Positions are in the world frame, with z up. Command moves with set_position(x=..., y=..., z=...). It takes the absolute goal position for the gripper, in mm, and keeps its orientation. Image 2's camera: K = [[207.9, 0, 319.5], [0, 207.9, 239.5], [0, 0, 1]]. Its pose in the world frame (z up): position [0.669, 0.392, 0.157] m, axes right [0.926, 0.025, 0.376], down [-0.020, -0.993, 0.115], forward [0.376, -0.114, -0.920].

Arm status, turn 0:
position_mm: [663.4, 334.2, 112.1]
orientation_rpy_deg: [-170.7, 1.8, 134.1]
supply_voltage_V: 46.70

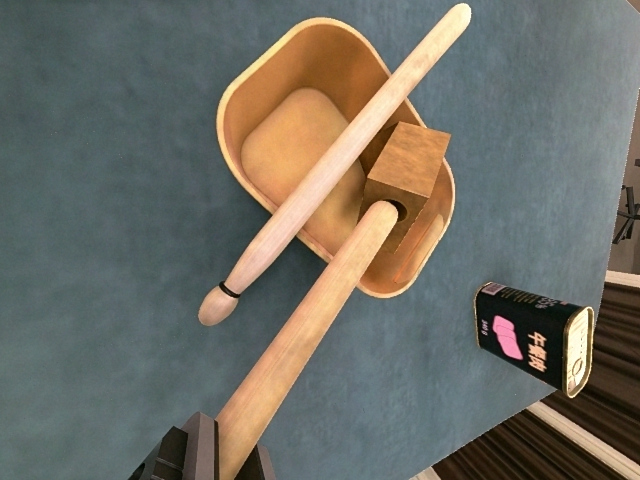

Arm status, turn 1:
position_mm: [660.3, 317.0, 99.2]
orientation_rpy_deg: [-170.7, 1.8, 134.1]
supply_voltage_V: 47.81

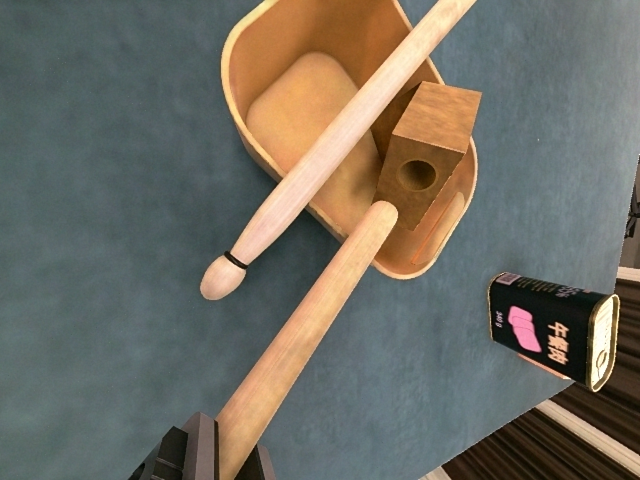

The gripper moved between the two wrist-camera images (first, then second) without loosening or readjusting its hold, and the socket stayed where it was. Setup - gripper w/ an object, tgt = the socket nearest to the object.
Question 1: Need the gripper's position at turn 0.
[663.4, 334.2, 112.1]
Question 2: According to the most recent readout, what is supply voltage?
47.81 V
